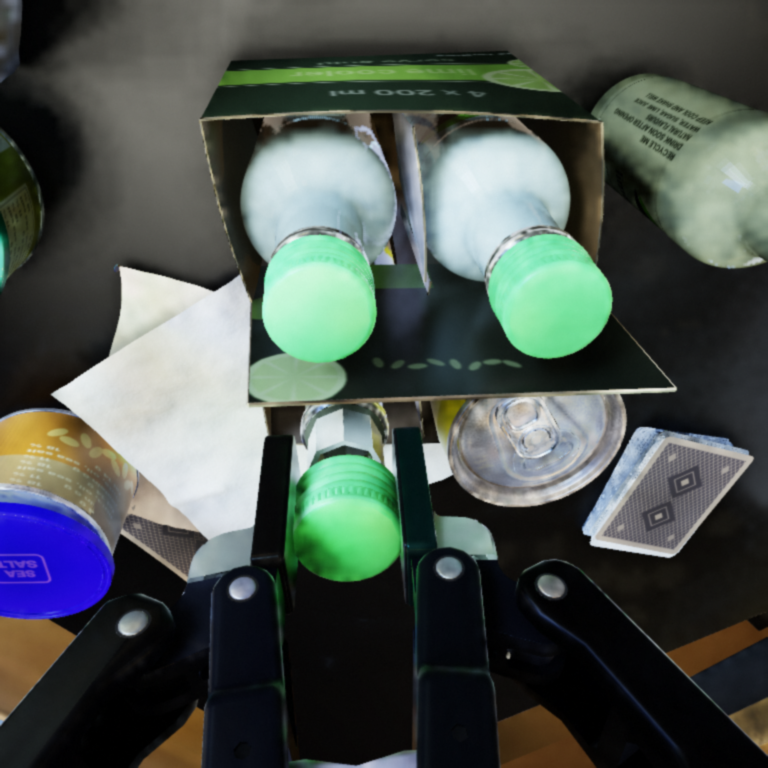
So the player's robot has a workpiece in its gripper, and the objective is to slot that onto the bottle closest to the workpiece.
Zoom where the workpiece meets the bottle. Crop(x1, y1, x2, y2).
crop(250, 370, 500, 620)
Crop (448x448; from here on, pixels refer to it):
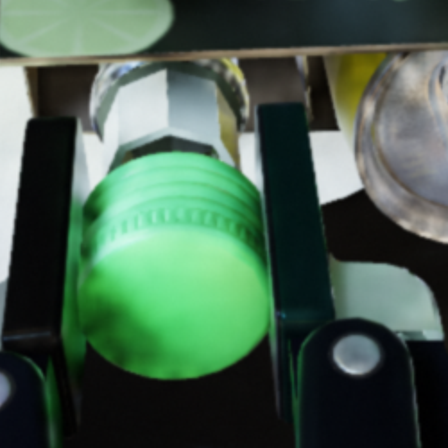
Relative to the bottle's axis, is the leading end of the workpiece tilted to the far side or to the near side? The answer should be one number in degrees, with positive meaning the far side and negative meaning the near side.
5
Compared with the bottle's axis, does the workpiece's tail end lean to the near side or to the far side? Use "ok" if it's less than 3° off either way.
near side
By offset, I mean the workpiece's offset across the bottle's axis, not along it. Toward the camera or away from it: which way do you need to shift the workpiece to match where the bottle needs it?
Away
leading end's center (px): (174, 223)
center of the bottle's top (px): (172, 180)
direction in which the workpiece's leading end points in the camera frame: [-0.06, -0.48, 0.88]
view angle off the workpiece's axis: 38°
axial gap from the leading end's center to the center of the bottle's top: 0.0133 m
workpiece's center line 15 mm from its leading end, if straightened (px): (177, 306)
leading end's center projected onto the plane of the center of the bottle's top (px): (172, 159)
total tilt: 5°
